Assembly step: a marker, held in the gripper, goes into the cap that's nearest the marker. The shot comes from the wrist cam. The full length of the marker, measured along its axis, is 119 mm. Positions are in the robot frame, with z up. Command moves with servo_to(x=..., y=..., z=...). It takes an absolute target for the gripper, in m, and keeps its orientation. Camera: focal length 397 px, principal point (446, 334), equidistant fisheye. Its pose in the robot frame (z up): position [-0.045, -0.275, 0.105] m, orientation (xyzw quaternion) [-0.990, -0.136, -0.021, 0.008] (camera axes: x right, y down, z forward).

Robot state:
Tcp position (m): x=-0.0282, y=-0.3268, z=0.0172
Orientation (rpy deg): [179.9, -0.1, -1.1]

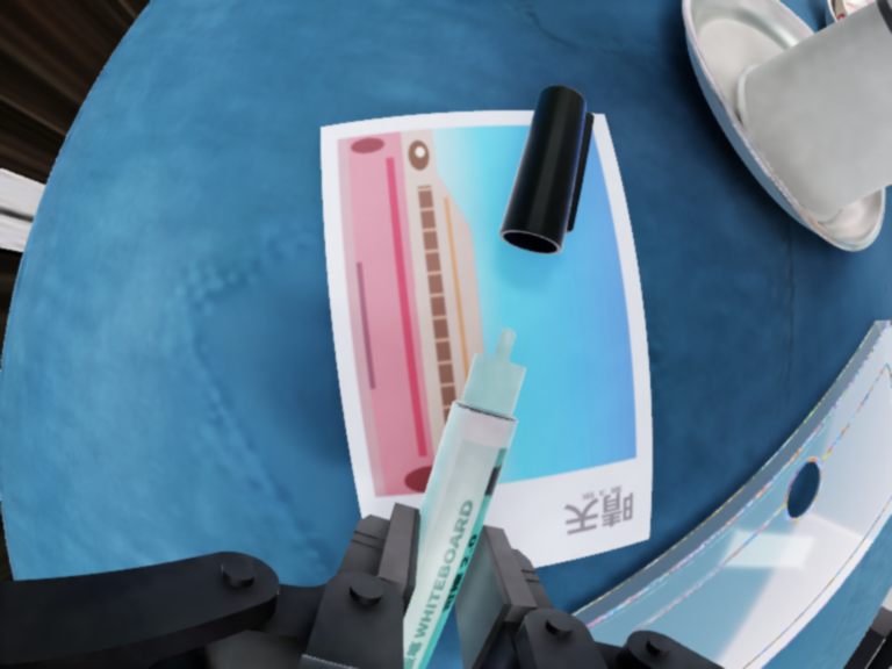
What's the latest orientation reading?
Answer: [179.9, -0.1, -1.1]
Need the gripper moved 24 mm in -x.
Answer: servo_to(x=-0.0522, y=-0.3268, z=0.0172)
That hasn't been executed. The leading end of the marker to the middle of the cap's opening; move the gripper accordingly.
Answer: servo_to(x=-0.0282, y=-0.3047, z=0.0153)
